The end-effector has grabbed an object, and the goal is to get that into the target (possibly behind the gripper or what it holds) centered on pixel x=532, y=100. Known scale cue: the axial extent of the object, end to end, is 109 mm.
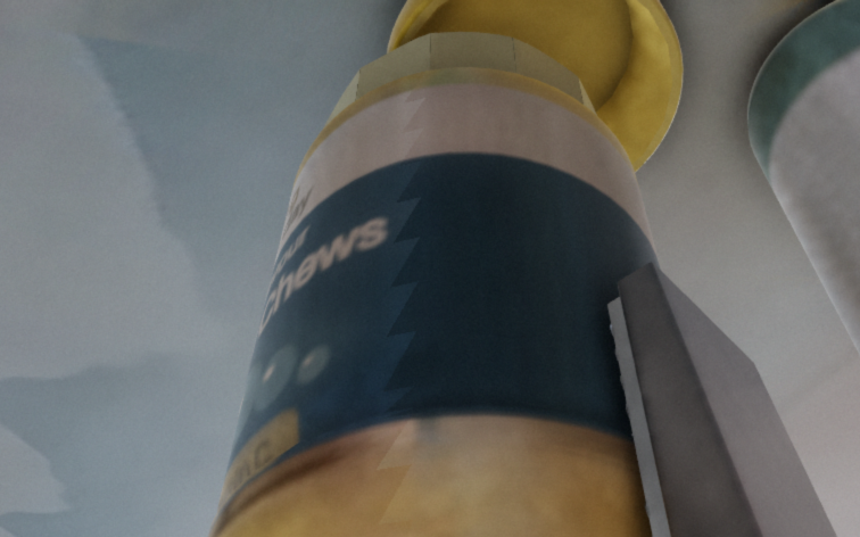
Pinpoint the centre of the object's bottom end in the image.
(462, 156)

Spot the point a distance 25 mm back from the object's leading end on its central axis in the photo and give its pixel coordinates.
(464, 237)

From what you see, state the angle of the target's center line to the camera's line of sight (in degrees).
32

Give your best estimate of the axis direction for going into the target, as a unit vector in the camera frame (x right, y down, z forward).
[-0.04, -0.67, 0.74]

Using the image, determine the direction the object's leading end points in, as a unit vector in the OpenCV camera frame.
[0.01, -0.66, 0.75]

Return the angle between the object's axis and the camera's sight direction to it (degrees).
34

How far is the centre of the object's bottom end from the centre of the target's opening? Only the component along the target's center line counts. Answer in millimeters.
13 mm

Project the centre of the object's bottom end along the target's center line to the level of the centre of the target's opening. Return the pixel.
(458, 120)

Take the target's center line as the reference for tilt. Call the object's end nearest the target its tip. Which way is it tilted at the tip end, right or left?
right

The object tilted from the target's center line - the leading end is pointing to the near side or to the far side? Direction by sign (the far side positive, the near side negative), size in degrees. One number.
1

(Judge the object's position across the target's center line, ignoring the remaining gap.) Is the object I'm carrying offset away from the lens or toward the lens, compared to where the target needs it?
It's offset away from the lens.

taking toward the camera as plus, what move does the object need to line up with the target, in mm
+1 mm
